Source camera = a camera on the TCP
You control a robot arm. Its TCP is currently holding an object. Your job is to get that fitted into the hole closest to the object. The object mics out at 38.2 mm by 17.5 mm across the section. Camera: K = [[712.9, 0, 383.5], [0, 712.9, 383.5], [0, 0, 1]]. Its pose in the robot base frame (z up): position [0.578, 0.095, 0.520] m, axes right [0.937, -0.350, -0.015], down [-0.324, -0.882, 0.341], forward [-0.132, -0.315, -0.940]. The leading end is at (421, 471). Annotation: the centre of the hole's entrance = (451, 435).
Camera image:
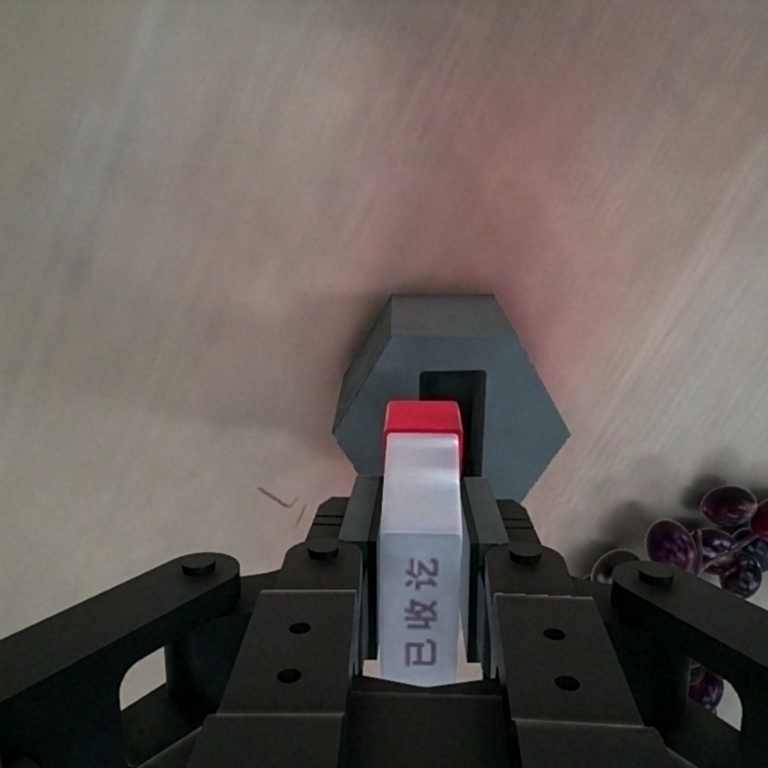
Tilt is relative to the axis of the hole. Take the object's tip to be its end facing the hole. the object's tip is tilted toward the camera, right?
no
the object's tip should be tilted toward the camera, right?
yes
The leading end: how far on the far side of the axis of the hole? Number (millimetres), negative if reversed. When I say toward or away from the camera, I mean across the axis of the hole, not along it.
-1.4
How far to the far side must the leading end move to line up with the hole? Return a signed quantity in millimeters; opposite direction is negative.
+1.4
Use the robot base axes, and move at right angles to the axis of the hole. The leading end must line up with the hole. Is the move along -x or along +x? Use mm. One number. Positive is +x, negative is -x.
+8.7
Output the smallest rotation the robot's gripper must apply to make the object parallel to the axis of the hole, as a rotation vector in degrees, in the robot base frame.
[4, 1, 0]
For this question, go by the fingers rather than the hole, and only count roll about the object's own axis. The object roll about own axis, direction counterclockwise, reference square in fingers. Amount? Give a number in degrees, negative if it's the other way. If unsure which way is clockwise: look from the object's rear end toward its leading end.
-1
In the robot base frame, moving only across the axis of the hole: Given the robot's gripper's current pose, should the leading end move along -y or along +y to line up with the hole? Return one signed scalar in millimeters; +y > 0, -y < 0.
-3.4
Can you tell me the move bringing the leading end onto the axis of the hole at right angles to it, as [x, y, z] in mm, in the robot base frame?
[8.7, -3.4, 0.0]
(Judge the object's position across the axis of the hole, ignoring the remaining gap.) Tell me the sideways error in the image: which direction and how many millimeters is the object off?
Left, 9.2 mm
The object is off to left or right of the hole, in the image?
Left
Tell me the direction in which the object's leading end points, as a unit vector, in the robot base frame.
[0.01, -0.07, -1.00]
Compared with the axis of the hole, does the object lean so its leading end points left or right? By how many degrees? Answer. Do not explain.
Right, 1°
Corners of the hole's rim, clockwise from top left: (419, 370), (486, 370), (480, 496), (417, 495)
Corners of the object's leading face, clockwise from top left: (387, 399), (458, 400), (452, 539), (386, 537)
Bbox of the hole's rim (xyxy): [417, 370, 486, 496]
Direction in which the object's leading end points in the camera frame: [0.05, -0.28, 0.96]
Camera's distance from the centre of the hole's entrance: 20.4 cm
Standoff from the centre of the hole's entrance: 22.9 mm
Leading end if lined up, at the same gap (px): (457, 471)
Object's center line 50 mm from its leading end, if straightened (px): (430, 592)
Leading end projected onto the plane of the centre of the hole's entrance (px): (418, 434)
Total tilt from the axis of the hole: 4°
